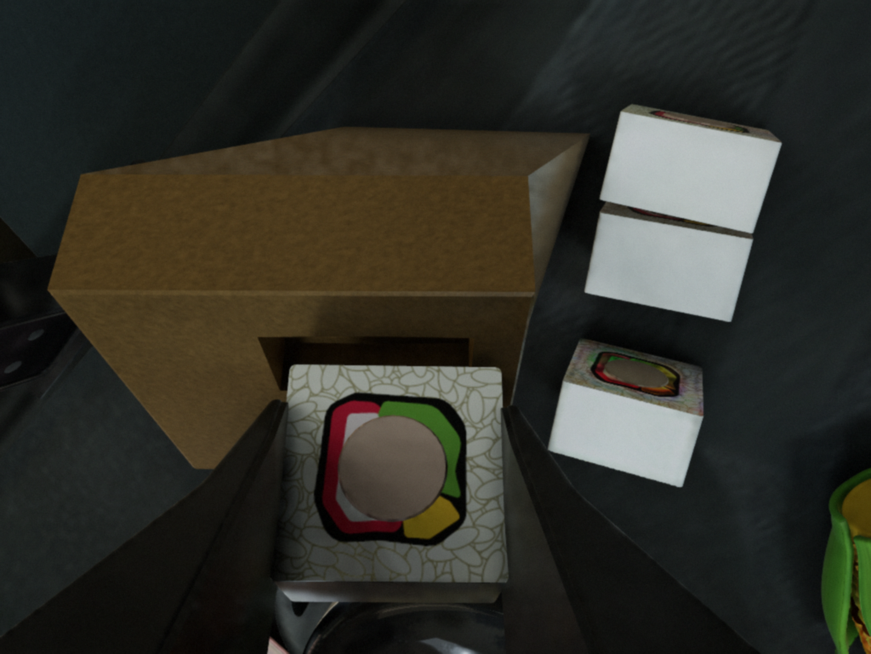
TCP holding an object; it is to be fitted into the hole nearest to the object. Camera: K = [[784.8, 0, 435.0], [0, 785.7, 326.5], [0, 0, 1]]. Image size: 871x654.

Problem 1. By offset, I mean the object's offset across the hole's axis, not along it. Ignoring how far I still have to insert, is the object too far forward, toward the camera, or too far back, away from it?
It's too far forward.
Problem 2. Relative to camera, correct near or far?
Far
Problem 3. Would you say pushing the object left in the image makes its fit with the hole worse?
No
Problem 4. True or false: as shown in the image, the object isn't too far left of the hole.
True
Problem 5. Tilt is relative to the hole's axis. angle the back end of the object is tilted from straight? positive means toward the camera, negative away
-2°
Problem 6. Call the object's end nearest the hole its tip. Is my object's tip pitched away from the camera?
No.
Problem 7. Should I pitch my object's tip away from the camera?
Yes.
